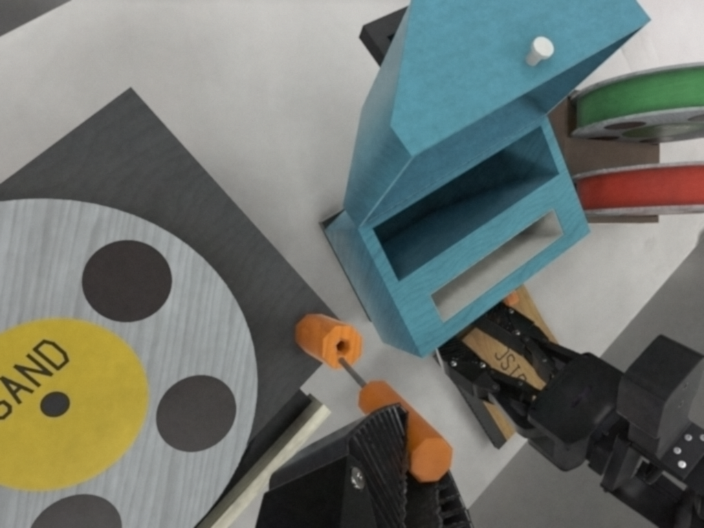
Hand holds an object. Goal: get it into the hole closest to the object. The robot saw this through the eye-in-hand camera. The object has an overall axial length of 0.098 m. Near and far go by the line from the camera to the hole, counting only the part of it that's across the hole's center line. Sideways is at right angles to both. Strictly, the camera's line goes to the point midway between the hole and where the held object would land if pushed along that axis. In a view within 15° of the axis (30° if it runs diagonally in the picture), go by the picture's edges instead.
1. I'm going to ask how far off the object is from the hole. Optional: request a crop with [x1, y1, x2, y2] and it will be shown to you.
[280, 310, 390, 420]
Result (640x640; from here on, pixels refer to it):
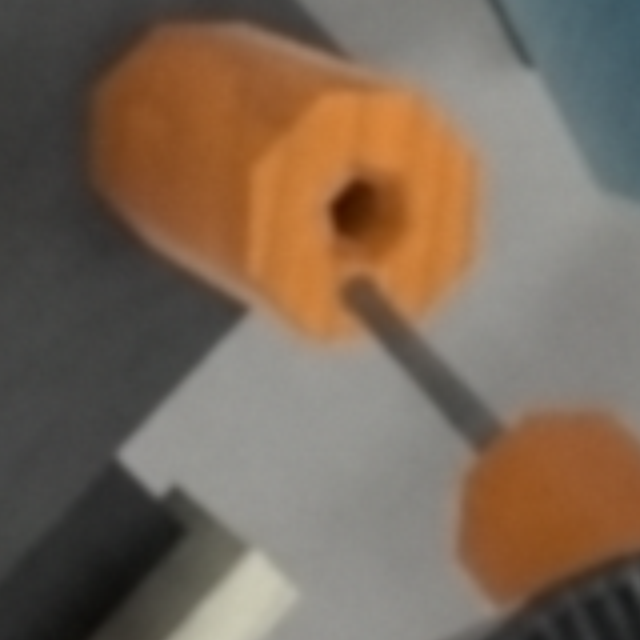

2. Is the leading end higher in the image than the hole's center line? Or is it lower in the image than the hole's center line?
lower

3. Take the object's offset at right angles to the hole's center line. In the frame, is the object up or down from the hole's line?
It's down from the line in the frame.

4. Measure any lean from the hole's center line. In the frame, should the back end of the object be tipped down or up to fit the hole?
up

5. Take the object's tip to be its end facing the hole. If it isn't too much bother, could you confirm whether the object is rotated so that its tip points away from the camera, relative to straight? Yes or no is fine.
Yes

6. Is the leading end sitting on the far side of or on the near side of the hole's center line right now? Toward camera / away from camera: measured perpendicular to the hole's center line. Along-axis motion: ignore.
near side

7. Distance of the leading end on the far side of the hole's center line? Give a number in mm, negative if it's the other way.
-5.0

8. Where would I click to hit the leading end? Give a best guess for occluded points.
(354,288)

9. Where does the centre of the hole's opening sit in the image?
(367,215)

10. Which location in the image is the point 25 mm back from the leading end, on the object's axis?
(447,391)

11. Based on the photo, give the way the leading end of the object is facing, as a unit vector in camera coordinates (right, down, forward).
[-0.30, -0.13, 0.95]

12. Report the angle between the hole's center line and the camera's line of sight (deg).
25.8°

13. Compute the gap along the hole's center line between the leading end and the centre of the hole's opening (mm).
14.5 mm

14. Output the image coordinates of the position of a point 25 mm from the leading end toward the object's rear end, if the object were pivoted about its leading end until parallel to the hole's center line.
(484,360)

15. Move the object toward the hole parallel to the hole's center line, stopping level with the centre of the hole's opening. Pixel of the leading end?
(289,253)
